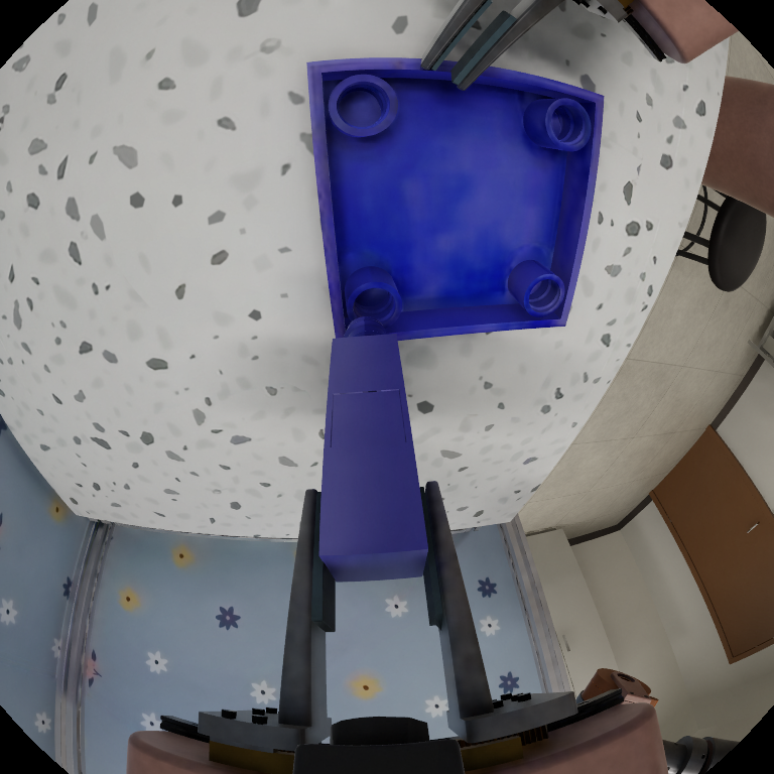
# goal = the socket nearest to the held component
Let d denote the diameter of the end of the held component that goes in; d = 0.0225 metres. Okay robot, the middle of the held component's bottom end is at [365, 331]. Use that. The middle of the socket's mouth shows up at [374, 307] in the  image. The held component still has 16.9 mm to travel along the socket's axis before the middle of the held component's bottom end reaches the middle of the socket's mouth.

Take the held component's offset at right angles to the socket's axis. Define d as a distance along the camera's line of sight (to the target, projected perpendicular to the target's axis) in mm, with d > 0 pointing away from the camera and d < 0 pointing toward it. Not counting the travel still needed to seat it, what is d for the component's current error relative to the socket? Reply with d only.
4.4
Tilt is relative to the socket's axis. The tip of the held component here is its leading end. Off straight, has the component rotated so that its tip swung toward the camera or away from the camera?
Toward the camera
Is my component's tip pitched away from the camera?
No.
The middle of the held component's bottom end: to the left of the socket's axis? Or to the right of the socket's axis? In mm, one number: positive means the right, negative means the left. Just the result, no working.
-7.9
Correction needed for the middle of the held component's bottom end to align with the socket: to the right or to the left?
Right
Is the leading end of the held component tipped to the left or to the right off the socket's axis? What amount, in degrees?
5 degrees right
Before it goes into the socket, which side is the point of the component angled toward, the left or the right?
It's angled toward the right.
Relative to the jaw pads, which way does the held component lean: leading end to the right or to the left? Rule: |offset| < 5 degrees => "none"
none
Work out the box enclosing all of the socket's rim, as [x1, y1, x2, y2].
[352, 287, 395, 326]
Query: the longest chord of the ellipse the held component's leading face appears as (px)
38
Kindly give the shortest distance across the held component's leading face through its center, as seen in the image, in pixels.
31
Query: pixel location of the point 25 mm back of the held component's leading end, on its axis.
[366, 360]
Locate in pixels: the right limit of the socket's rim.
[395, 302]
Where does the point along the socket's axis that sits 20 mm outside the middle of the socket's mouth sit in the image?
[379, 324]
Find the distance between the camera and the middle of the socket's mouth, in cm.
20.2 cm
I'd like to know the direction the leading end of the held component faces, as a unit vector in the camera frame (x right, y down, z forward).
[-0.07, -0.68, 0.73]
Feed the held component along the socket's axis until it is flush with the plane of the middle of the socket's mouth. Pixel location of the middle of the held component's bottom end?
[362, 316]
